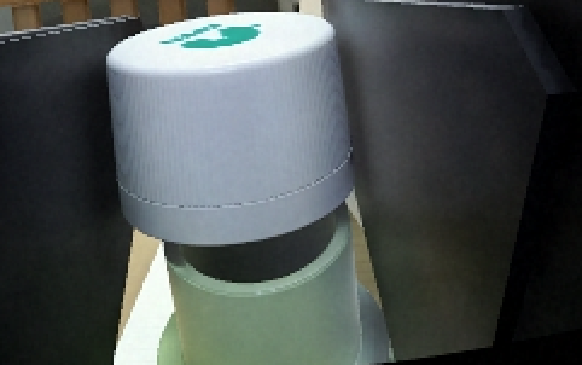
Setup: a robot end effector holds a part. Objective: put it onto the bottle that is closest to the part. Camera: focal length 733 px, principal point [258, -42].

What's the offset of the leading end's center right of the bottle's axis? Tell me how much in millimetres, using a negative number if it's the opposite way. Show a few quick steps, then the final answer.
Leading end at [239, 185], bottle at [256, 223]
Gap along the axis ≈ 5.1 mm
Pushed straight on, it lands at [243, 217]
Its miss has a component of 11.6 px left
Scale that way ≈ 7.46 px/mm
Offset = 11.6 / 7.46 = 1.6 mm
=> -1.6
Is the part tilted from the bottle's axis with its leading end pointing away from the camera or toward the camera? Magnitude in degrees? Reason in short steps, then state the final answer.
If it were straight, the part would be seen about 55° from end-on
It's seen about 66° from end-on
Its upper end leans 66 - 55 = 11° away from the camera, so its leading end points toward the camera
=> Toward, 11 degrees
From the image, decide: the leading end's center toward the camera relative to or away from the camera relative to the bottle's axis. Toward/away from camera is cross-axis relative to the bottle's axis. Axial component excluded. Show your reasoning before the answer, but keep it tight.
Leading end at [239, 185], bottle at [256, 223]
Gap along the axis ≈ 5.1 mm
Pushed straight on, it lands at [243, 217]
Its miss has a component of 7.4 px away from the camera
Scale that way ≈ 4.84 px/mm
Offset = 7.4 / 4.84 = 1.5 mm
=> Away
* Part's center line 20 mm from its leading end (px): [220, 39]
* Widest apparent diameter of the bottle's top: 192 px
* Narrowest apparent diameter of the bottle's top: 126 px
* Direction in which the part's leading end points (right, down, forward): [0.12, 0.99, 0.12]
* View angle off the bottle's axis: 52 degrees
